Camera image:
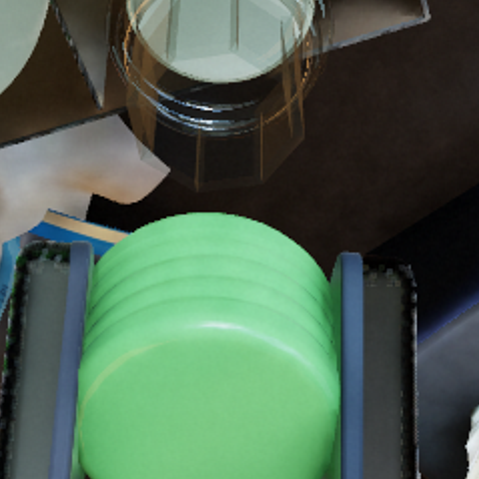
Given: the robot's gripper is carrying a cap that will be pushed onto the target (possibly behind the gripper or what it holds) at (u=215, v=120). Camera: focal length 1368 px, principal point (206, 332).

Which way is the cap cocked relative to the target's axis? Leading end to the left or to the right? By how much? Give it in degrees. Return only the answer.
Left, 1°
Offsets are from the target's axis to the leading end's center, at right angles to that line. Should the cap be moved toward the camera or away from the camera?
toward the camera
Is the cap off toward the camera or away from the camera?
away from the camera
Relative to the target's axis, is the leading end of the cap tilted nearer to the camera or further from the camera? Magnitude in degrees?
Further, 3°
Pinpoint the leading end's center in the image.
(207, 314)
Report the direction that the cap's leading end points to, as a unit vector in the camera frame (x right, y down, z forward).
[0.01, -0.62, 0.78]
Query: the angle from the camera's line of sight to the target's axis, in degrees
33°
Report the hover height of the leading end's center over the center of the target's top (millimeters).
28.1 mm
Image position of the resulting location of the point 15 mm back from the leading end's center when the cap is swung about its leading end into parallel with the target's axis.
(202, 422)
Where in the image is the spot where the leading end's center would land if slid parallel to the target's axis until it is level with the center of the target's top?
(214, 154)
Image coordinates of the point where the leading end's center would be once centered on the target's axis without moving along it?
(208, 279)
